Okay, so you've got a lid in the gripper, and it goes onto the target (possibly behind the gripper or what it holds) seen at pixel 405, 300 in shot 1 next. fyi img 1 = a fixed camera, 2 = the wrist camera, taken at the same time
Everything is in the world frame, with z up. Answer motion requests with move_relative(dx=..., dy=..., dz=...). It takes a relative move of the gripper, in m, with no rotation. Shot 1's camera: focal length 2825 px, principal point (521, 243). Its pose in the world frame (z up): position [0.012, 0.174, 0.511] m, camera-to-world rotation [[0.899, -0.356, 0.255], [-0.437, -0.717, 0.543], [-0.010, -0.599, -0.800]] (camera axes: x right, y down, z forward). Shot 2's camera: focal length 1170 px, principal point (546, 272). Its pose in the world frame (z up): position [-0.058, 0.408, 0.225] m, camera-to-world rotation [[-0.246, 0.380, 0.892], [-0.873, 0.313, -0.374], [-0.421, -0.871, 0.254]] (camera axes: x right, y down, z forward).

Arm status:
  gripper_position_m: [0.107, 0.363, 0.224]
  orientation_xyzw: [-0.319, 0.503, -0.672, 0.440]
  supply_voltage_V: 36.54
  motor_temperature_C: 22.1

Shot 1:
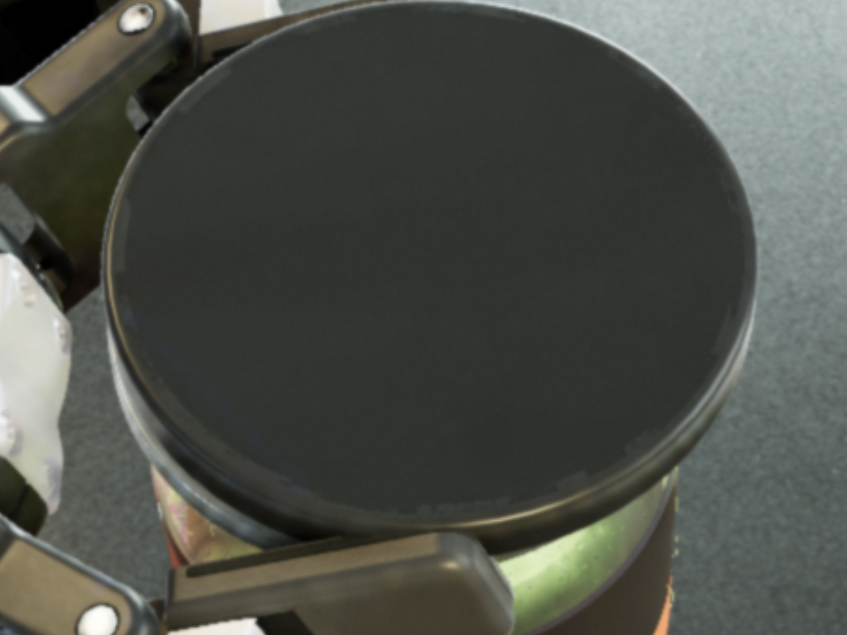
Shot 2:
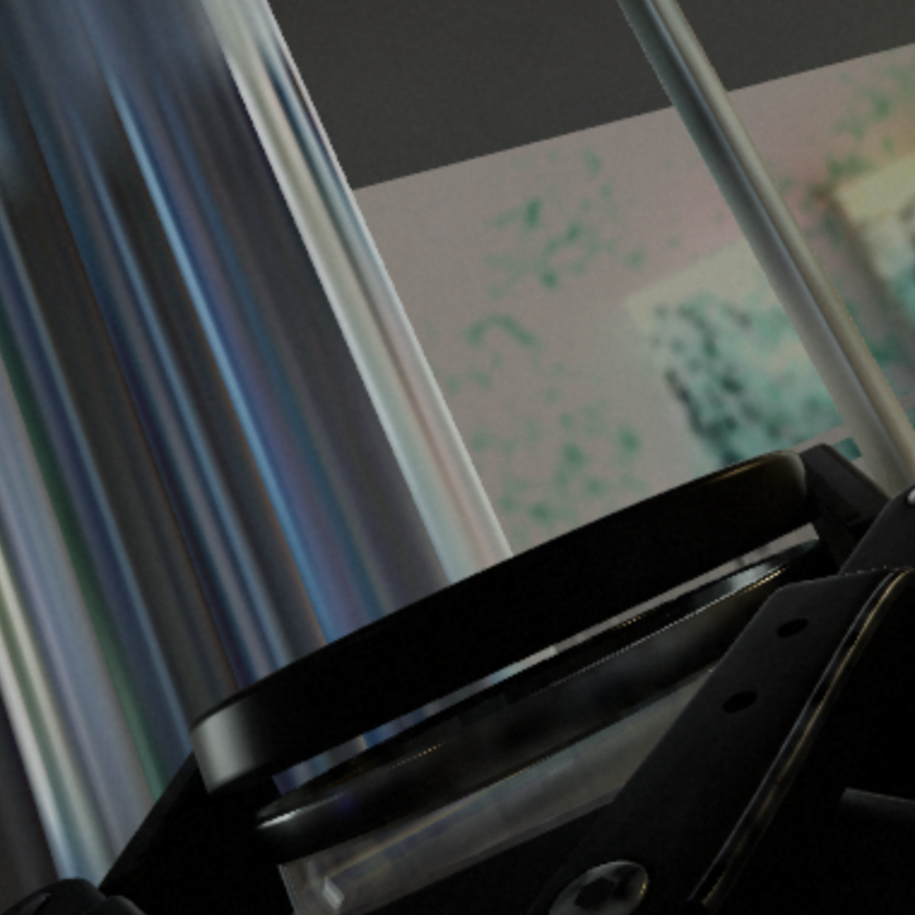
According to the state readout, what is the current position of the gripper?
[0.107, 0.363, 0.224]
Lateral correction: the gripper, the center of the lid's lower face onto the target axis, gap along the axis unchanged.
move_relative(dx=-0.003, dy=0.001, dz=0.000)
